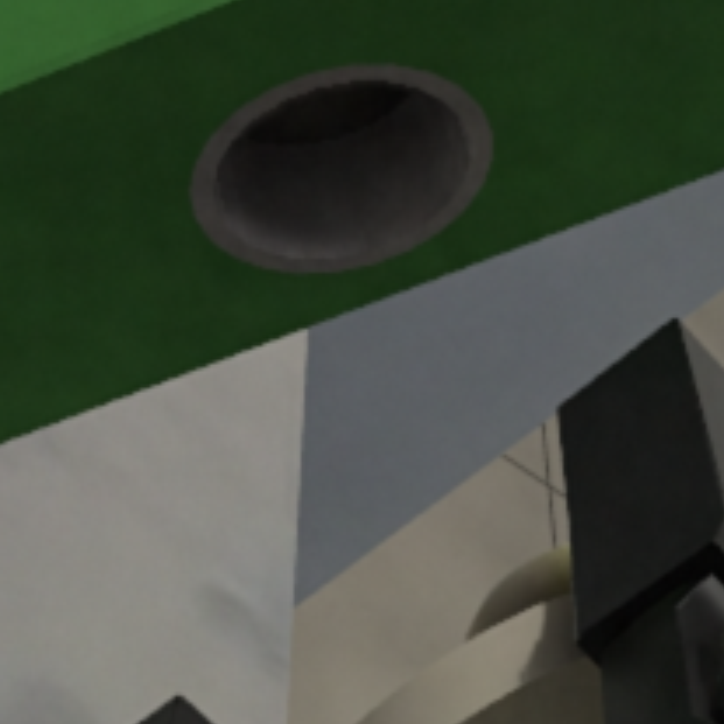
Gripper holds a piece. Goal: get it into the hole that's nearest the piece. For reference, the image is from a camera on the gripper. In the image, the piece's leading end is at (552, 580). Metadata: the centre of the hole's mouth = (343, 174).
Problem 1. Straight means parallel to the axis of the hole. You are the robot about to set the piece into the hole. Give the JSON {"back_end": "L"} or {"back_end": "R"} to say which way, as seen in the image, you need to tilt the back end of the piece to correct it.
{"back_end": "L"}
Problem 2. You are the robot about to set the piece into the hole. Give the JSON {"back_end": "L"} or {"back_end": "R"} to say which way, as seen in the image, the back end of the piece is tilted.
{"back_end": "R"}
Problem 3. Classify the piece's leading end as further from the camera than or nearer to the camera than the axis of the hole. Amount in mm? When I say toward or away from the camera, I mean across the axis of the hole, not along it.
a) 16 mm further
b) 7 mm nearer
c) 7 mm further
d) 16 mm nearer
c
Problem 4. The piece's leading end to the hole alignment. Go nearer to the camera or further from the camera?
nearer
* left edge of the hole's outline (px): (216, 210)
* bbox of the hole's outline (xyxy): [212, 81, 470, 259]
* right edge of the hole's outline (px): (469, 137)
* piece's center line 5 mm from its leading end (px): (590, 657)
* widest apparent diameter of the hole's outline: 263 px
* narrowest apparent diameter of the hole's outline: 170 px
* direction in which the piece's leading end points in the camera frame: [-0.36, -0.72, 0.59]
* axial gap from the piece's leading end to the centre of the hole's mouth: 25 mm
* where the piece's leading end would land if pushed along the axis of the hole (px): (444, 222)
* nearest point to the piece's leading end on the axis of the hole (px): (443, 543)
